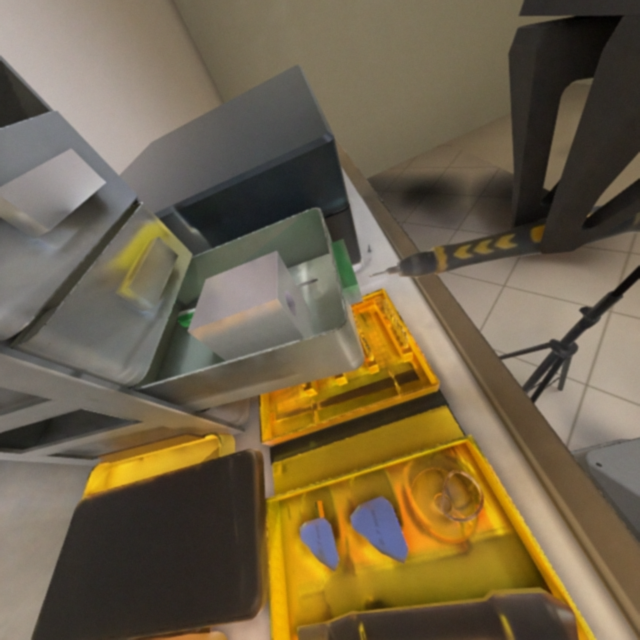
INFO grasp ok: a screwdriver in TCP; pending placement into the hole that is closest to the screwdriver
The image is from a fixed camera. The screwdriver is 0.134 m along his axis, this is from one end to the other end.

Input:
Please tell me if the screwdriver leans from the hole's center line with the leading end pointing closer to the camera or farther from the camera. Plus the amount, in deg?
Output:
3.1° farther
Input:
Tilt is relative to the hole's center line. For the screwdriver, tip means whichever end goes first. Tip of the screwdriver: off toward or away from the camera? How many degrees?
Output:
Away, 3.1°
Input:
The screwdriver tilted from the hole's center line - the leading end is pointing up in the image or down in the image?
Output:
up
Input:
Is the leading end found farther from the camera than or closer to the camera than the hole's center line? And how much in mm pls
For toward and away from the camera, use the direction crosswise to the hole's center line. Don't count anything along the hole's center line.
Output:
Hard to tell from this view: probably between 2.0 mm closer and 8.0 mm farther. A closer look or another angle would help.
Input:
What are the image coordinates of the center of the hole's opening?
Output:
(291, 303)
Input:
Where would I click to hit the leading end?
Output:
(369, 276)
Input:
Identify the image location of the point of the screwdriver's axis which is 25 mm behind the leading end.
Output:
(413, 266)
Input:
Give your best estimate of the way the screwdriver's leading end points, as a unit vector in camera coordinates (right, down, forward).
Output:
[-0.96, 0.18, 0.20]
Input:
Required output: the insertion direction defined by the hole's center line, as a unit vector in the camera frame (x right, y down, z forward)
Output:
[-0.94, 0.32, 0.16]
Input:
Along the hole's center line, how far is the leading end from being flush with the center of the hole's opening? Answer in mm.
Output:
50.2 mm
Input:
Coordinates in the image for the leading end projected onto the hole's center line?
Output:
(369, 275)
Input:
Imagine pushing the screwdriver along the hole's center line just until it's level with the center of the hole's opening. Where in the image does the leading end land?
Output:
(291, 303)
